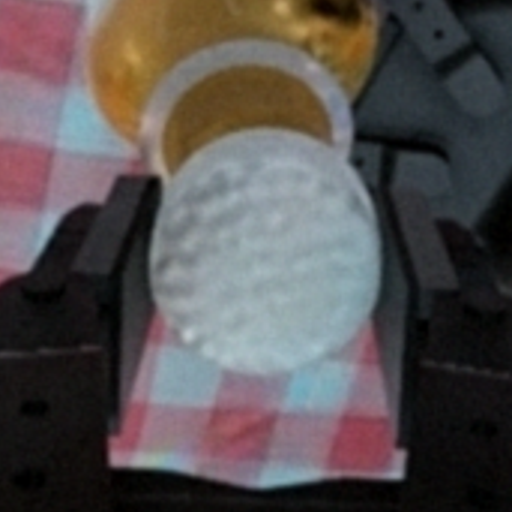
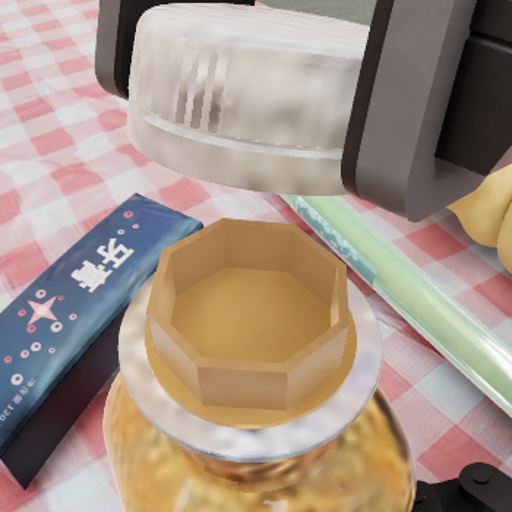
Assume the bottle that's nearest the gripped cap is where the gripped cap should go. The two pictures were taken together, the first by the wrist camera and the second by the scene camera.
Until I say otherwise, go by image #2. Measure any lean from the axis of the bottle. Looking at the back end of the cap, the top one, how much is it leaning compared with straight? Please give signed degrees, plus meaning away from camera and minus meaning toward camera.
+15.0°
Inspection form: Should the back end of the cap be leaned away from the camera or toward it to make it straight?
The back end should be leaned 15.0° toward the camera.
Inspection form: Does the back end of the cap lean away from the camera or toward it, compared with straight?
The back end leans 15.0° away from the camera.
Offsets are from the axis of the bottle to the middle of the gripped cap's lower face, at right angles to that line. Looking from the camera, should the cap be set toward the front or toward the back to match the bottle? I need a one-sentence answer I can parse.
It should be set toward the front.
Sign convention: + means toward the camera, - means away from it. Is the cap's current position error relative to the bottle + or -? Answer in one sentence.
The error is -.
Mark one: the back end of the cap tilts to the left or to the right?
right
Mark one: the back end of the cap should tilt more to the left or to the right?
left
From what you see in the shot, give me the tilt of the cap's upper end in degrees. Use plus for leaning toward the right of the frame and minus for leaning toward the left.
3.1°
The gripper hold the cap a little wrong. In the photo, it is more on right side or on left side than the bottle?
Right side
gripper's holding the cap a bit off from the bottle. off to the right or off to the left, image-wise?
to the right
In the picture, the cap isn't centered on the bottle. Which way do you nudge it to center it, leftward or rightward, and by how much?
Leftward, 2 mm
